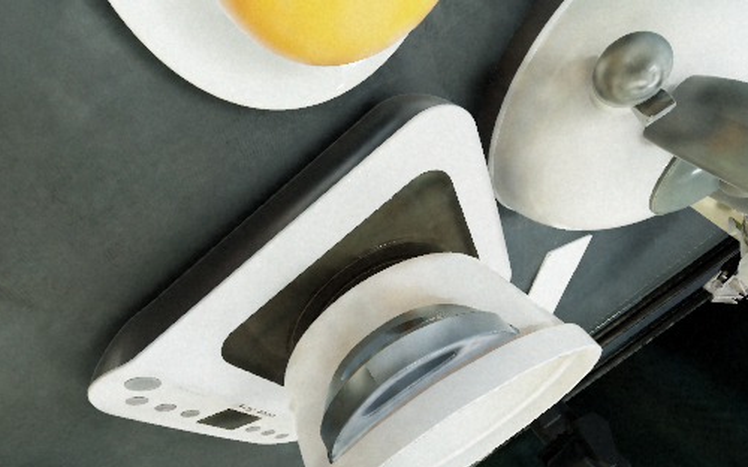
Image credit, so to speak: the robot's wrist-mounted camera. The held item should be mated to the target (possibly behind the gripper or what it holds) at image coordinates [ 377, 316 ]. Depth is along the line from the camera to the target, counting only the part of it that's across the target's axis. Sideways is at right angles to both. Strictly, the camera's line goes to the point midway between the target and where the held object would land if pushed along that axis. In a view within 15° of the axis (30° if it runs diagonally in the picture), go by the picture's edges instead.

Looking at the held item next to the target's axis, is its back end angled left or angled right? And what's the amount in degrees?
Left, 2.4 deg
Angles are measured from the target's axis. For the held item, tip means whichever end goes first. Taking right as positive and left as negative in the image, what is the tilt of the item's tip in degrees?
2.4°
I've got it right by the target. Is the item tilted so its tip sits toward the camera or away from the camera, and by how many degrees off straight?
Tip toward the camera, 3.2°
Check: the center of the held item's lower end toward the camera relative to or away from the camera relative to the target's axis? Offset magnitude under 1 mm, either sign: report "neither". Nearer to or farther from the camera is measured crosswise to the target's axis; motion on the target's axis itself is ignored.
Toward
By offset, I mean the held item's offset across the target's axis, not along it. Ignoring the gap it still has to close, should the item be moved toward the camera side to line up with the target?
No
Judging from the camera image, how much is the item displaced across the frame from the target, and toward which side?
2 mm toward the left
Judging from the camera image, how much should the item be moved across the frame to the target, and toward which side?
2 mm toward the right
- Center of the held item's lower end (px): (385, 331)
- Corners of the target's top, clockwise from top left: (129, 367), (468, 76), (517, 286), (333, 431)
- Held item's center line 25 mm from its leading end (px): (415, 377)
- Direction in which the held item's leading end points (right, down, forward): [-0.46, -0.71, 0.53]
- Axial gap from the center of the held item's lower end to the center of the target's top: 13 mm
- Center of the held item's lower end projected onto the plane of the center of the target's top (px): (370, 312)
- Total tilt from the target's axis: 4.0 deg
